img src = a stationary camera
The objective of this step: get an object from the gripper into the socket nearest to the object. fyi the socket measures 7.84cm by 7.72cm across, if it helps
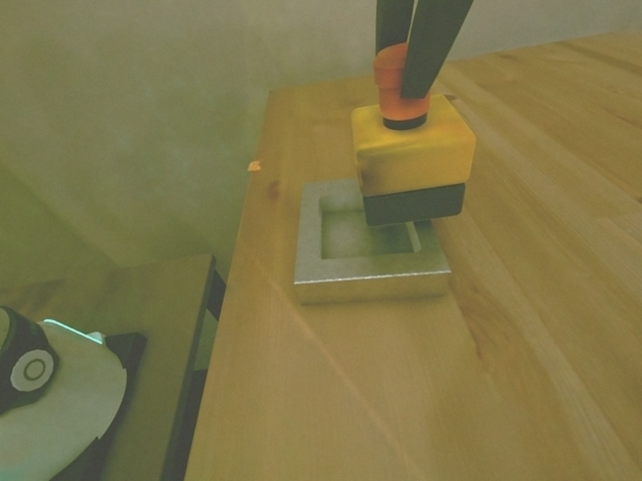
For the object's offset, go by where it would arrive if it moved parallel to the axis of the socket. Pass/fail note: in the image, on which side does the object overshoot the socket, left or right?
Right

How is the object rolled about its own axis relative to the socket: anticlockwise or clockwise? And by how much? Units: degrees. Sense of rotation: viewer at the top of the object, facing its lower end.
clockwise, 1 degree

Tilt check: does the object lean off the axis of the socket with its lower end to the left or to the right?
right

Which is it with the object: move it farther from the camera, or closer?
Move it closer to the camera, 25.5 mm.

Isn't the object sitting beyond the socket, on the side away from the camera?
Yes

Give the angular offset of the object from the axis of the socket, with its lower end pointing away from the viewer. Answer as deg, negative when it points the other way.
-1

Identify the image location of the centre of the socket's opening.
(363, 220)

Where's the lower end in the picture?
(405, 195)

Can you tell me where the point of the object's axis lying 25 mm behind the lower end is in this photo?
(404, 170)

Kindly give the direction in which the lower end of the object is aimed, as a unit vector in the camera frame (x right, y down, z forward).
[0.22, 0.70, 0.68]

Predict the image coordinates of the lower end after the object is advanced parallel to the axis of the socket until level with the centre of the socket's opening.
(404, 201)

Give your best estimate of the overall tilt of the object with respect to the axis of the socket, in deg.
5 degrees
